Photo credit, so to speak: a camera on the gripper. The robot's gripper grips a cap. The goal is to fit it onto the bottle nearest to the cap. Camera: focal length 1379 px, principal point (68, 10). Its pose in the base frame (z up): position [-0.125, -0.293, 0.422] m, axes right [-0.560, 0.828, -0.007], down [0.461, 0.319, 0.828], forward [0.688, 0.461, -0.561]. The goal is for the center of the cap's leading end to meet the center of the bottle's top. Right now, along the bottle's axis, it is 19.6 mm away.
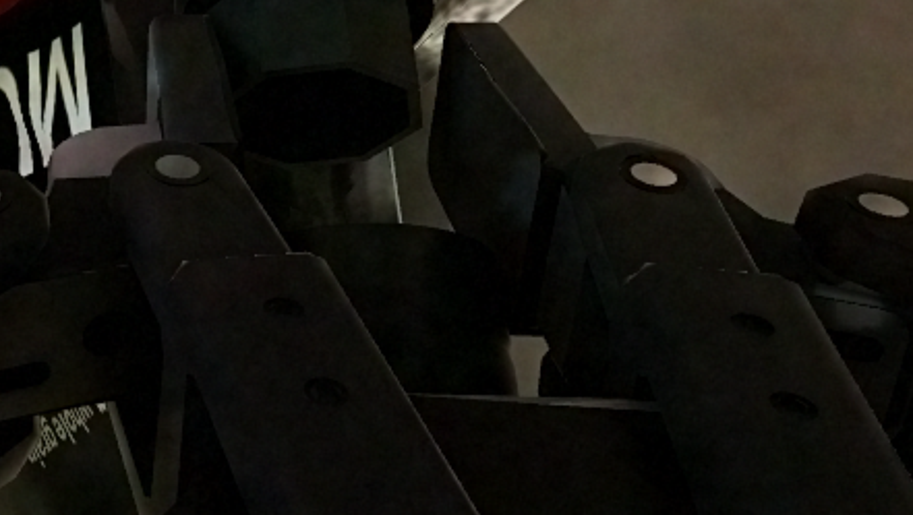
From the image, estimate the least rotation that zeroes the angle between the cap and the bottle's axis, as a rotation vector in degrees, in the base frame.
[2, -3, 0]
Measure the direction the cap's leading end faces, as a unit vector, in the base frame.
[-0.06, -0.04, -1.00]
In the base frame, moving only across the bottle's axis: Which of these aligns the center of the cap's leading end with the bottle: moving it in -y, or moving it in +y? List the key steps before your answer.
Move right ≈ -1.8 mm, along [-0.72, 0.70, 0.00]
Move away from the camera ≈ -0.2 mm, along [0.70, 0.72, 0.00]
y: -1.8 × 0.7 + -0.2 × 0.72 = -1.4 mm
Answer: -y
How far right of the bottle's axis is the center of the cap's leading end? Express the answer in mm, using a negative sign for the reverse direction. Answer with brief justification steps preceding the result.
Leading end at (351, 274), bottle at (317, 118)
Gap along the axis ≈ 19.6 mm
Pushed straight on, it lands at (332, 117)
Its miss has a component of 15.7 px right
Scale that way ≈ 8.66 px/mm
Offset = 15.7 / 8.66 = 1.8 mm
Answer: 1.8
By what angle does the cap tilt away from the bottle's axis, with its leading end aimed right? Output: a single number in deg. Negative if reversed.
1
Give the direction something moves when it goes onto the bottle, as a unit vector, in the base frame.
[0.00, 0.00, -1.00]
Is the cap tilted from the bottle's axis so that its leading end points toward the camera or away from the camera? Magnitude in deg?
Toward, 4 degrees
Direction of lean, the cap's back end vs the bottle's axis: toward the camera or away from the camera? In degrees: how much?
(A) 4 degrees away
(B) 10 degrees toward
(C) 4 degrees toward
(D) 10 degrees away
A
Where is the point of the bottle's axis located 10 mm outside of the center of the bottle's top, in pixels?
(325, 195)
